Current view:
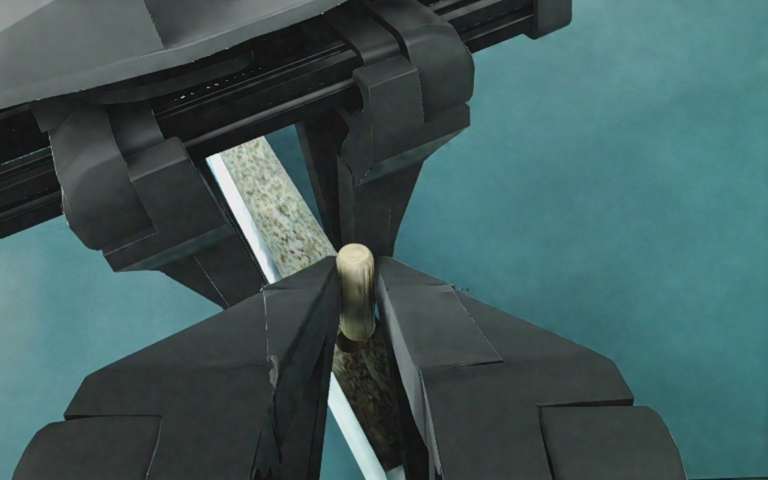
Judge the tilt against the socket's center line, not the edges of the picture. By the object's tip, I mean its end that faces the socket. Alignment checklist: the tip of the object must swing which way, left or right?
right
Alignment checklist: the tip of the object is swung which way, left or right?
left
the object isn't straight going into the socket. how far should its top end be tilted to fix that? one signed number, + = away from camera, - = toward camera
-2°
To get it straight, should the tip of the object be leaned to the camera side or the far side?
Lean it 2° to the far side.
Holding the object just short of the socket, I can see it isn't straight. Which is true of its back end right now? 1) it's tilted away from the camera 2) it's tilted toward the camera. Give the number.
1
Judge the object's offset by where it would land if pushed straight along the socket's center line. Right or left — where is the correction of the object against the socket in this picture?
Left
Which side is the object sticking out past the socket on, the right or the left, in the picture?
right
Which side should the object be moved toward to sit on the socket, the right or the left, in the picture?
left
